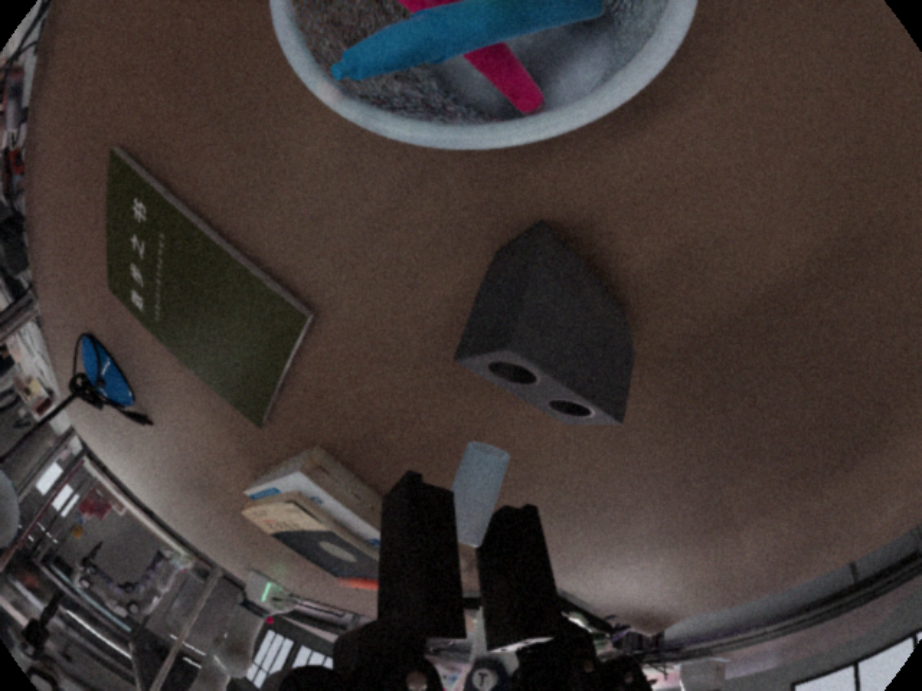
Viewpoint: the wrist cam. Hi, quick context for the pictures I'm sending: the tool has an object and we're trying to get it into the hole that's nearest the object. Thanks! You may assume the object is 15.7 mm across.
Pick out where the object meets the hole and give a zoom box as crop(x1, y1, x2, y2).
crop(380, 320, 620, 560)
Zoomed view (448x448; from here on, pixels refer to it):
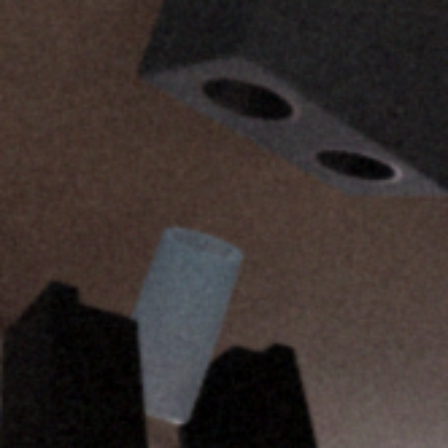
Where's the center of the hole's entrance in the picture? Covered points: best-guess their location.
x=247, y=100
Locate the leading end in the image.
x=202, y=244
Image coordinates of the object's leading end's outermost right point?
x=242, y=256
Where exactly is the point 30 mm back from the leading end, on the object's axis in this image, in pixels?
x=148, y=398
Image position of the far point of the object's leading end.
x=199, y=253
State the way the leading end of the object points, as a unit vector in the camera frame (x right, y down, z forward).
[0.33, -0.82, 0.46]
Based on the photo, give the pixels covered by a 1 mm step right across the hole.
5.5
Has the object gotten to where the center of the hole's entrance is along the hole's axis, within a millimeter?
no
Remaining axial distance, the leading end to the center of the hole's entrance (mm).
26.4 mm
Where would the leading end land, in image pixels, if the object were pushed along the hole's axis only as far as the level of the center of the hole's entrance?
x=243, y=115
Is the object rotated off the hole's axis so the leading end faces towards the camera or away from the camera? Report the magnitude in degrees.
away, 6°
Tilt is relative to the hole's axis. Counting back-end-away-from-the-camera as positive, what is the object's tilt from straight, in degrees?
-6 degrees
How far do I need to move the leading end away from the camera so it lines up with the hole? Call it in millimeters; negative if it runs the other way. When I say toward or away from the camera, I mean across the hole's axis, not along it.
-8.5
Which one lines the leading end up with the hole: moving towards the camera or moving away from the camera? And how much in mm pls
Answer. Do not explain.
towards, 8.5 mm
